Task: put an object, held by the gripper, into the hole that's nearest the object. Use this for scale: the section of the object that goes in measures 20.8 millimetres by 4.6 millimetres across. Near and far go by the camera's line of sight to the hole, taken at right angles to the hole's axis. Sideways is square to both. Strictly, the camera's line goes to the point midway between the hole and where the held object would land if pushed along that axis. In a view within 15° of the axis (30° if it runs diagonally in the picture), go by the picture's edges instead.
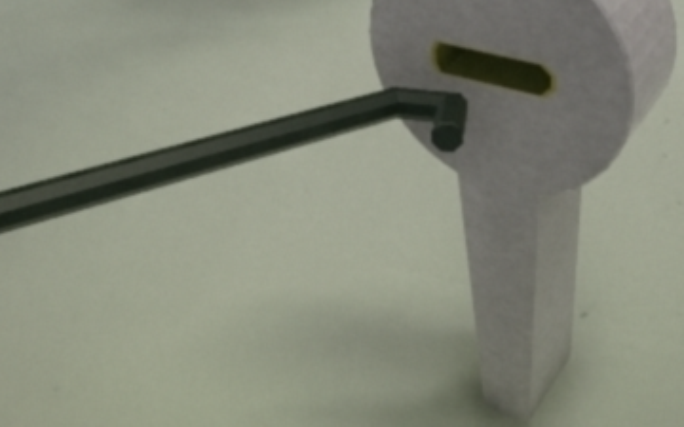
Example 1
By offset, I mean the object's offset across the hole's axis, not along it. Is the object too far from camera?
No
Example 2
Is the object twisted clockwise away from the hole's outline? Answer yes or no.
No
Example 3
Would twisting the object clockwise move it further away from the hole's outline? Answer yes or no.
No
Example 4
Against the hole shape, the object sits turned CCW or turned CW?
CCW
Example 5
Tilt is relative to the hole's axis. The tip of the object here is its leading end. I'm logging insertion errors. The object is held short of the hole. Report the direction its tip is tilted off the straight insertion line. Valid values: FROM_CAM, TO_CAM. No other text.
TO_CAM
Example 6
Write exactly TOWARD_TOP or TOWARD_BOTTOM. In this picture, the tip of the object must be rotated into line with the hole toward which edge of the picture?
TOWARD_TOP
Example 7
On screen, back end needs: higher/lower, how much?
Lower, 20.2°
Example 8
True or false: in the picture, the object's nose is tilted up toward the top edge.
False
